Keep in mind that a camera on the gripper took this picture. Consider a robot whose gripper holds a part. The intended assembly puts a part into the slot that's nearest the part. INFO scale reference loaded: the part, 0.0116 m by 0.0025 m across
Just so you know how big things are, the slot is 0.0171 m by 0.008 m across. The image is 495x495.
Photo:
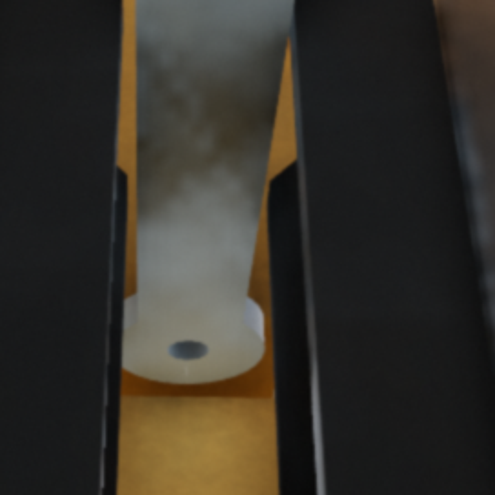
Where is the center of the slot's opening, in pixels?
[185, 354]
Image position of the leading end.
[185, 369]
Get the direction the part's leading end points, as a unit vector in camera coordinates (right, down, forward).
[-0.05, 0.60, 0.80]
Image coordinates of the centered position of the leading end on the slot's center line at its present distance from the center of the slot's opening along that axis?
[186, 338]
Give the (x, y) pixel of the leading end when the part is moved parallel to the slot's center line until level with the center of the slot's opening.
[184, 385]
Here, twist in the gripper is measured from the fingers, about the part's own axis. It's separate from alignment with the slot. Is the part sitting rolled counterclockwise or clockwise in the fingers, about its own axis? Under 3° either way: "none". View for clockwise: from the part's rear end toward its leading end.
none
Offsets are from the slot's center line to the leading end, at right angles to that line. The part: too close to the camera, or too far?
Too close
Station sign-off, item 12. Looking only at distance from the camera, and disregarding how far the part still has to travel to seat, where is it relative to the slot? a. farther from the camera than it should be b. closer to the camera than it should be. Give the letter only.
b
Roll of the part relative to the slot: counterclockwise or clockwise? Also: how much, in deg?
counterclockwise, 1°
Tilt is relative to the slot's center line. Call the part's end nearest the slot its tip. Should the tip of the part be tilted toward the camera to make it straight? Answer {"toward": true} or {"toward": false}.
{"toward": true}
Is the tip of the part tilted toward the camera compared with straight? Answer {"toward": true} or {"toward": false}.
{"toward": false}
